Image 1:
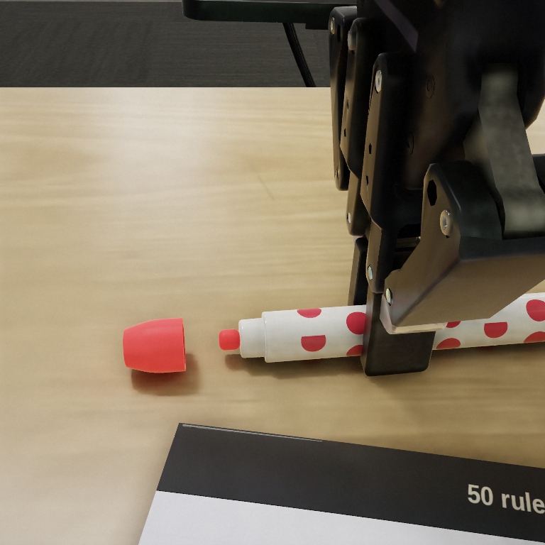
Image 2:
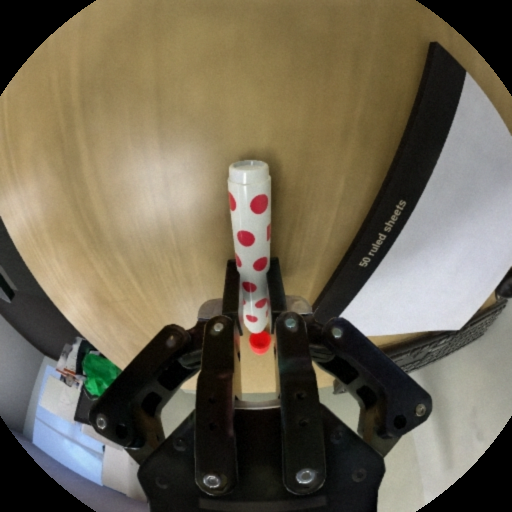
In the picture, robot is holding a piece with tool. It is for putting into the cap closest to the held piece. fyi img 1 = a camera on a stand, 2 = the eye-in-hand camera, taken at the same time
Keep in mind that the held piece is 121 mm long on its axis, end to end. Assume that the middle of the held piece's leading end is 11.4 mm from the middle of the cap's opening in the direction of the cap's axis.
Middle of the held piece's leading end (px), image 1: (218, 340)
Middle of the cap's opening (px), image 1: (183, 344)
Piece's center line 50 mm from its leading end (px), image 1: (366, 329)
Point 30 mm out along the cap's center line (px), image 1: (275, 337)
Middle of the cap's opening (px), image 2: (260, 339)
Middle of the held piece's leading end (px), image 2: (256, 330)
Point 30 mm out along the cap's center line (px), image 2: (259, 319)
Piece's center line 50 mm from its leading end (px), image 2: (254, 289)
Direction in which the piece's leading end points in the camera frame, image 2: [0.03, 0.76, 0.65]
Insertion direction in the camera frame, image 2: [0.03, 0.76, 0.65]
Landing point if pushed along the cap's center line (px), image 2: (256, 337)
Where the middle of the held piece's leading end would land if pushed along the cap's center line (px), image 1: (184, 342)

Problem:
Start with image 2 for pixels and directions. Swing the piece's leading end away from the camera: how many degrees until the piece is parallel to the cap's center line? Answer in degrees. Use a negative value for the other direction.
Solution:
0

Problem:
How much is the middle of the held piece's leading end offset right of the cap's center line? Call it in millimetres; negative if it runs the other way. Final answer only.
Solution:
-2.5

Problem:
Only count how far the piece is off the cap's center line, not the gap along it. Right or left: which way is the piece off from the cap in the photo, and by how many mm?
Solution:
Left, 2.5 mm

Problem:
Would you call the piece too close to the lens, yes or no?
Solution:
No
